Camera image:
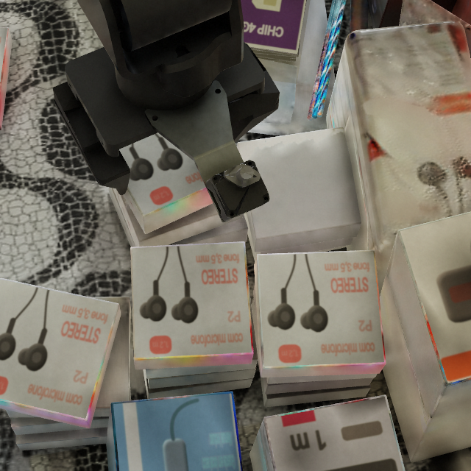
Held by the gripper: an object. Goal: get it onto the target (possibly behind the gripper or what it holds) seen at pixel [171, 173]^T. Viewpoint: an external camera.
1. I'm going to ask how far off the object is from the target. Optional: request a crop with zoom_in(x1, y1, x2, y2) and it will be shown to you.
zoom_in(50, 30, 300, 280)
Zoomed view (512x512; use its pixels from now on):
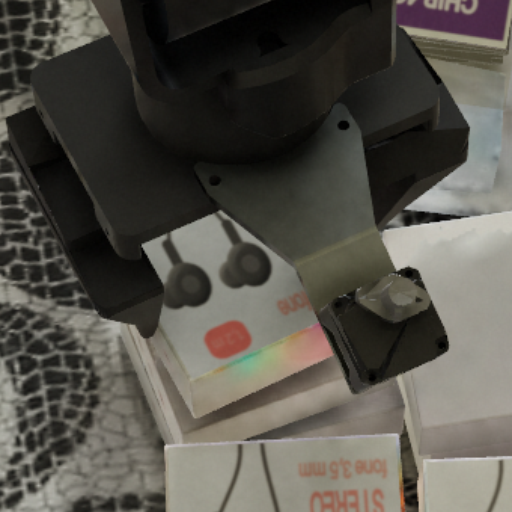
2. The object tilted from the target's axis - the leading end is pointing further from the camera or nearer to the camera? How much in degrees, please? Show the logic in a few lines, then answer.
If it were straight, the object would be seen about 25° from end-on
It's seen about 33° from end-on
Its tail end leans 33 - 25 = 8° further from the camera, so its leading end points nearer to the camera
Answer: 8° nearer
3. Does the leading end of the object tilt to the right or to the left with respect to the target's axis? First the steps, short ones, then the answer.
Leading end at (248, 283)
20 mm back along its center line: (245, 249)
If it were straight, that would be at (248, 256)
The difference has a component of 3.5 px to the left
At about 3.17 px/mm, that's 3.5 / 3.17 = 1.1 mm
Its tail end leans asin(1.1 / 20) = 3° that way, so its leading end points to the right
Answer: Right
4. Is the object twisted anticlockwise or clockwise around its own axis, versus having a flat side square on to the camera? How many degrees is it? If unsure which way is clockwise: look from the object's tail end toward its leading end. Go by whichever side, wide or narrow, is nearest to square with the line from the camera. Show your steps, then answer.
Across its leading end, its midline runs from (144, 330) to (350, 237)
Square to the camera, that would run from (133, 294) to (363, 273)
So it's rolled about 22° anticlockwise
Answer: 22° anticlockwise
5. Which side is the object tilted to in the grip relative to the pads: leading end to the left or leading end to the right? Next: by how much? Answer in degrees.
0°
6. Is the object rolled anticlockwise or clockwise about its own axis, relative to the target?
Anticlockwise
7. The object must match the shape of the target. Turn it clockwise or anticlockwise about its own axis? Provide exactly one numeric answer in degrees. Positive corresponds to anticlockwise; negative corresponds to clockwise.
-6
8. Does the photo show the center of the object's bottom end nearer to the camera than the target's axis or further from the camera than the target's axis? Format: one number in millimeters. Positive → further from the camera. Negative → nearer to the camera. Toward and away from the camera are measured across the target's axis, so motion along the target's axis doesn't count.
0.1
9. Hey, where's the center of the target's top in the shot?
(249, 293)
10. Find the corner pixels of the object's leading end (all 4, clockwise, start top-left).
(95, 244), (299, 155), (405, 323), (195, 420)
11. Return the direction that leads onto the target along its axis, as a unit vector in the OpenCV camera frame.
[-0.05, 0.38, 0.92]
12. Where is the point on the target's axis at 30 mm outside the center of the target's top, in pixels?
(249, 252)
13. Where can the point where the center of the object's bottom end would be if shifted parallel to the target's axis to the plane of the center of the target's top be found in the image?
(248, 293)
